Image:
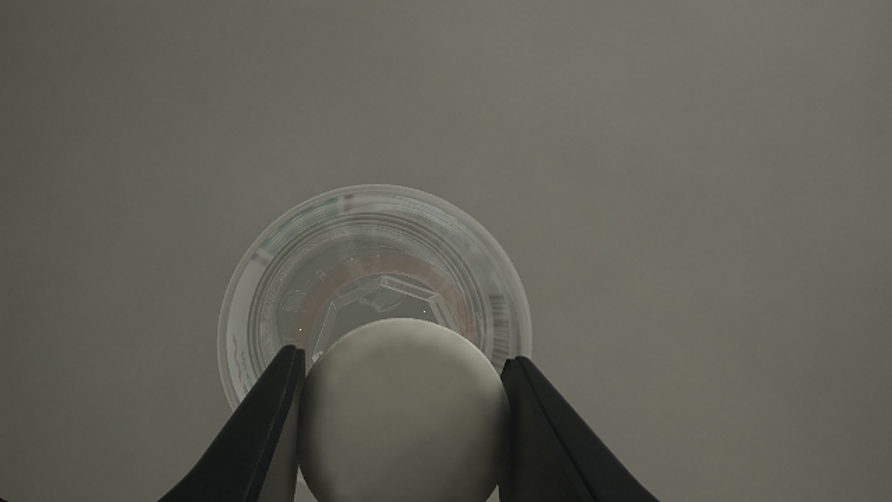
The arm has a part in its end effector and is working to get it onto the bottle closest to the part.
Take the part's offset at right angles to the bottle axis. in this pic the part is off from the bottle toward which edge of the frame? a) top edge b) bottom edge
b
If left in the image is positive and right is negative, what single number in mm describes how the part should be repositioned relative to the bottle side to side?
+0.7 mm
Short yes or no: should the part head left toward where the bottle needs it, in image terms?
Yes
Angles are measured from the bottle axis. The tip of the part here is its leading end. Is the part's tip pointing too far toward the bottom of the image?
Yes
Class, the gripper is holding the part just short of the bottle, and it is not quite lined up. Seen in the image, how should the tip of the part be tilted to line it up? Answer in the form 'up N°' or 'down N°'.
up 2.5°
